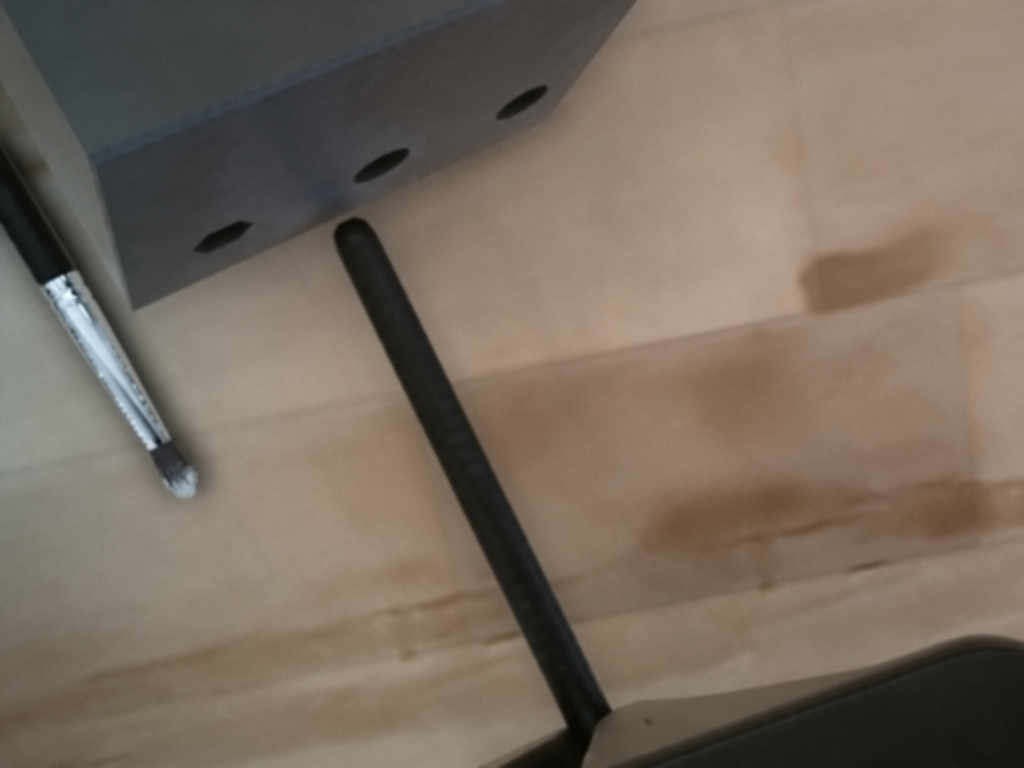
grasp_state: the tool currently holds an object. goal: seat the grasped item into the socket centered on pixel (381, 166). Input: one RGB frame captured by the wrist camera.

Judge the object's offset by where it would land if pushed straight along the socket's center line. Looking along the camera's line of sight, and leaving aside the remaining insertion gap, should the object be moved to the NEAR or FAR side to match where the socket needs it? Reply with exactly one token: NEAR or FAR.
NEAR
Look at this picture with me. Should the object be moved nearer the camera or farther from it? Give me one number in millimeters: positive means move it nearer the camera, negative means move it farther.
+6.2 mm
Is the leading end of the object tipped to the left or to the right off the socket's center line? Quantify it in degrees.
4° right
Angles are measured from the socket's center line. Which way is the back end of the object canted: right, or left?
It's canted left.
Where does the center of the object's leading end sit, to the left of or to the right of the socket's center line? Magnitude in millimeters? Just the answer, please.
6.1 mm left
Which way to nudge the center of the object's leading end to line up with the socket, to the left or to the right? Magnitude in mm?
6.1 mm right
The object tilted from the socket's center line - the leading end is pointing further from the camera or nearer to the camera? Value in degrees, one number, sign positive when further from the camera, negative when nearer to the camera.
-15
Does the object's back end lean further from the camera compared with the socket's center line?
yes
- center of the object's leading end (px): (345, 220)
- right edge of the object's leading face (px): (363, 211)
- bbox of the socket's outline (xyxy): [353, 148, 409, 183]
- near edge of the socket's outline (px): (378, 157)
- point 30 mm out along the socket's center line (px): (526, 419)
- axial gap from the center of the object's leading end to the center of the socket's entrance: 1.6 mm
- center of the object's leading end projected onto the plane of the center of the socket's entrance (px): (338, 207)
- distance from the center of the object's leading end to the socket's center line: 8.7 mm
